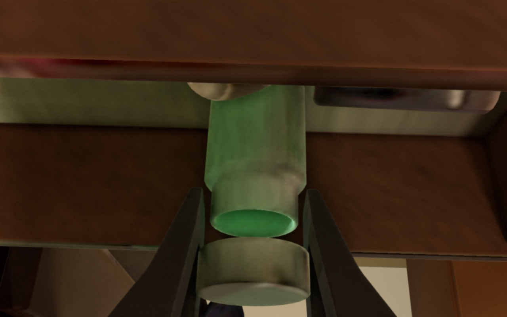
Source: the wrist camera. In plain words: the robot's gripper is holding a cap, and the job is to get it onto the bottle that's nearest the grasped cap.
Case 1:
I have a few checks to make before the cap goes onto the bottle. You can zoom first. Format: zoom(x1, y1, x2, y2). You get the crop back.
zoom(180, 147, 350, 317)
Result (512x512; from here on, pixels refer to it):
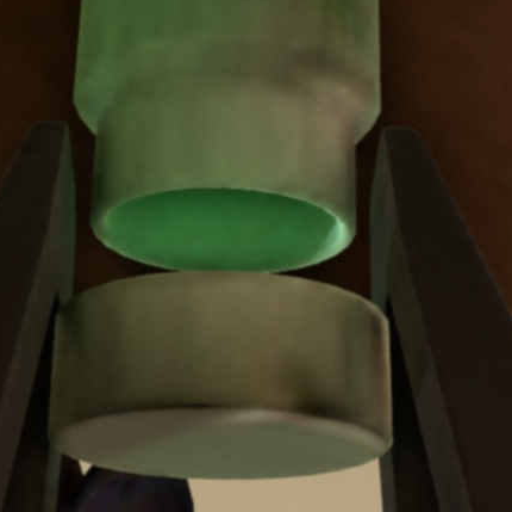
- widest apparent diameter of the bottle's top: 267 px
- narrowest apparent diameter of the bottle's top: 93 px
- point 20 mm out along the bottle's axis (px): [215, 451]
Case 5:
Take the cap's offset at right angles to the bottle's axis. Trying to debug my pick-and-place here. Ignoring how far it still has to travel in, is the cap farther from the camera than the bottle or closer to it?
Closer
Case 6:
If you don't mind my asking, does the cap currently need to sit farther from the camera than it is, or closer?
farther
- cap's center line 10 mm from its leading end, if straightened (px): [218, 435]
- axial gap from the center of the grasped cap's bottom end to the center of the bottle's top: 9.3 mm
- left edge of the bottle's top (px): [88, 229]
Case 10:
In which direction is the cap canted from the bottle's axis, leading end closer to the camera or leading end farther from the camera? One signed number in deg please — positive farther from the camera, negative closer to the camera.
0
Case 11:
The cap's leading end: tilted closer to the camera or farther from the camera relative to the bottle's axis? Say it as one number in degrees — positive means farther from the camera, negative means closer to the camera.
0
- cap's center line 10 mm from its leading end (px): [219, 435]
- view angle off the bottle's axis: 70°
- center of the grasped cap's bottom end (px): [222, 321]
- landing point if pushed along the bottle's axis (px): [225, 222]
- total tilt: 1°
